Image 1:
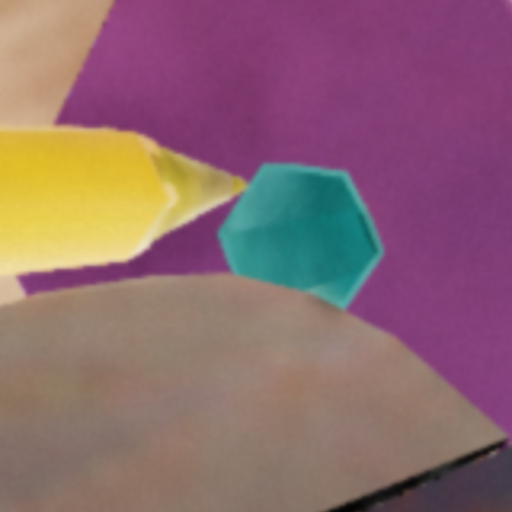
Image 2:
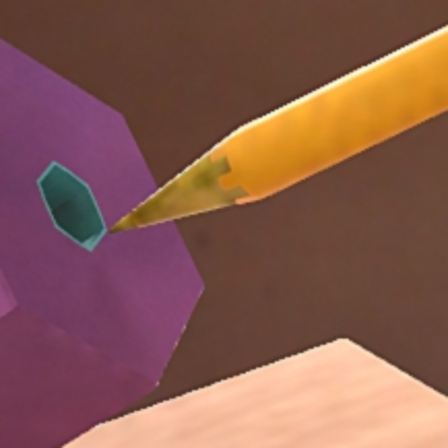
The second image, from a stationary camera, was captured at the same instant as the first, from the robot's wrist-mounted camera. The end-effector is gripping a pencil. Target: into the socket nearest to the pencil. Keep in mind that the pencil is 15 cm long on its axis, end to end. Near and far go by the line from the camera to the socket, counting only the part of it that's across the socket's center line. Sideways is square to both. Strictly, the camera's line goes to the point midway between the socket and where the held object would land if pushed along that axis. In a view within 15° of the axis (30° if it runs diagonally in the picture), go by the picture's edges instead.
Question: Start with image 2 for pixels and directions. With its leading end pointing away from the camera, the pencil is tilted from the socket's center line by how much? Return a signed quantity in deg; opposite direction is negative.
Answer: -6

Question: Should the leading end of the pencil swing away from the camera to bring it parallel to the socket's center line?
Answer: yes

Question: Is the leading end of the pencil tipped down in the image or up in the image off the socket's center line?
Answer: up

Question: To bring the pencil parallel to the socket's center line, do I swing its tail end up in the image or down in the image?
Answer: up
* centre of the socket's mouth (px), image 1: [299, 242]
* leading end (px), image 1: [246, 184]
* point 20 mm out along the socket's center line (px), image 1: [200, 264]
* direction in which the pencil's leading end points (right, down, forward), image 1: [0.60, 0.01, 0.80]
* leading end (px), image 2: [109, 232]
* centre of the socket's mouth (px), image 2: [72, 206]
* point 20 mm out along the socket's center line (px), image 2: [203, 119]
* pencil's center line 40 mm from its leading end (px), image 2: [412, 84]
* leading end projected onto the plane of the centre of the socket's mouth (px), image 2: [91, 243]
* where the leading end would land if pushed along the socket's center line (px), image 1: [258, 183]

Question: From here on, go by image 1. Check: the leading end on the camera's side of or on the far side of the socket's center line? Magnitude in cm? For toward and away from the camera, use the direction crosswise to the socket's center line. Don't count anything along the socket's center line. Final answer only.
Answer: far side, 0.2 cm

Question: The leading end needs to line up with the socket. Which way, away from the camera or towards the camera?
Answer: towards
